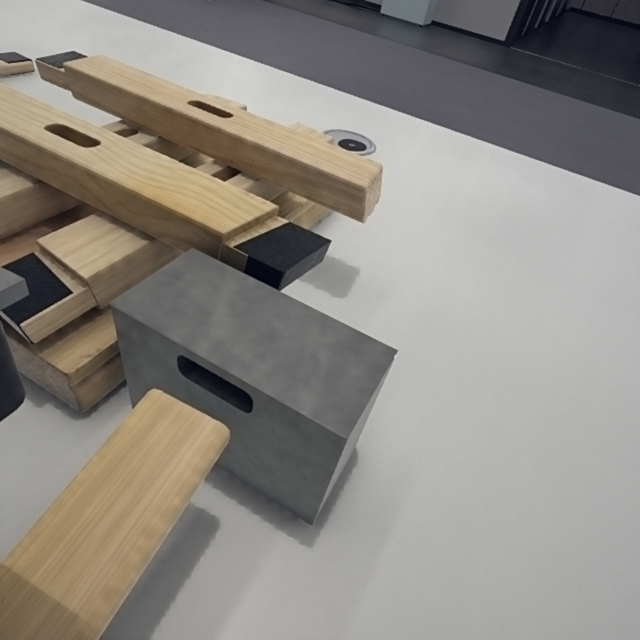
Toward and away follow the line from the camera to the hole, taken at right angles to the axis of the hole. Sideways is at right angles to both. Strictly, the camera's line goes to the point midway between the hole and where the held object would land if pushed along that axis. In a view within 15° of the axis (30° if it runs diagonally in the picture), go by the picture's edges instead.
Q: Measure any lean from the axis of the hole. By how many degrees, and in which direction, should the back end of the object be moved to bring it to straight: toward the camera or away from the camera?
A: 5.7°, toward the camera

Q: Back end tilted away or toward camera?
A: away

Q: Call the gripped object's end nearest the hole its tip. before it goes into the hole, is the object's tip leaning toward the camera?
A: yes

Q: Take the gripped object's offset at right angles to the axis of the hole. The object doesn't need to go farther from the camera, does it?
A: No, it doesn't.

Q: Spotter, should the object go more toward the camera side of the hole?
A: Yes

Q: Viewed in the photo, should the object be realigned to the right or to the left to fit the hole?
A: Left

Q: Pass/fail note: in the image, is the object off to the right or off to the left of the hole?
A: Off to the right

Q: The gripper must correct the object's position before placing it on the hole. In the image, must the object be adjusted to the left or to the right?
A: To the left

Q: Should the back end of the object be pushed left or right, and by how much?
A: Left, 6.7°

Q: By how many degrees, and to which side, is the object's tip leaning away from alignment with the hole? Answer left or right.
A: 6.7 degrees, left
